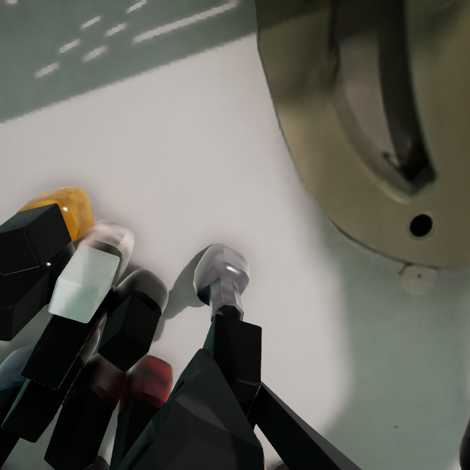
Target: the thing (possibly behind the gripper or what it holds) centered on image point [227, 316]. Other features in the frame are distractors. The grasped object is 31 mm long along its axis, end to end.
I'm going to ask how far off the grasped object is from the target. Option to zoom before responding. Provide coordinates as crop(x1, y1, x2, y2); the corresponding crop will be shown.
crop(170, 270, 310, 410)
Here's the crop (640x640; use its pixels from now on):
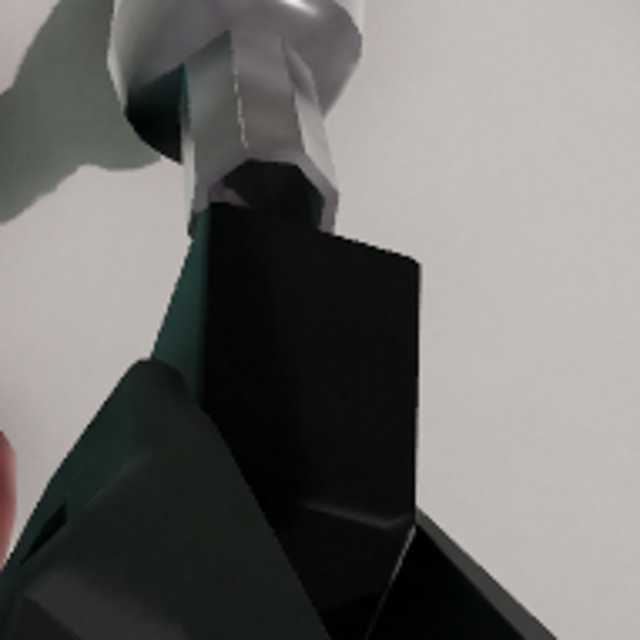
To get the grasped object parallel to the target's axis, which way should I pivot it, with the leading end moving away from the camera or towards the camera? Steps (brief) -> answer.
If it were straight, the grasped object would be seen about 32° from end-on
It's seen about 35° from end-on
Its back end leans 35 - 32 = 3° away from the camera, so its leading end points towards the camera
Answer: Away
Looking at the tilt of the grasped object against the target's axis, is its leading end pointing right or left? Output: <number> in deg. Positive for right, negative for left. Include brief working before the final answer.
Leading end at (281, 322)
20 mm back along its center line: (276, 479)
If it were straight, that would be at (303, 467)
The difference has a component of 28.0 px left
At about 13.18 px/mm, that's 28.0 / 13.18 = 2.1 mm
Its back end leans asin(2.1 / 20) = 6° that way, so its leading end points right
Answer: 6
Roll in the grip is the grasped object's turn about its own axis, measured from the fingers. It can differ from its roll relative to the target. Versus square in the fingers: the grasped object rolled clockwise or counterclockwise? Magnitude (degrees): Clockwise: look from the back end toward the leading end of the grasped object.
15° counterclockwise
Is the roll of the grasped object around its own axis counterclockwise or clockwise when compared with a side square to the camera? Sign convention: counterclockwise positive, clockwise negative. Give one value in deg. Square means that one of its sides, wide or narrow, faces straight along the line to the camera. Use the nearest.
-17
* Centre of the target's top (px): (263, 214)
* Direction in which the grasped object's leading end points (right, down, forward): [0.01, -0.34, 0.94]
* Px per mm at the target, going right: 10.3
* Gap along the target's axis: 20.0 mm
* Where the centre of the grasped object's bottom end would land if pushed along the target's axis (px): (265, 209)
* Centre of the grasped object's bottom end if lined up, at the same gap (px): (280, 328)
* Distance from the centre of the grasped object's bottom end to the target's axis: 0.5 mm
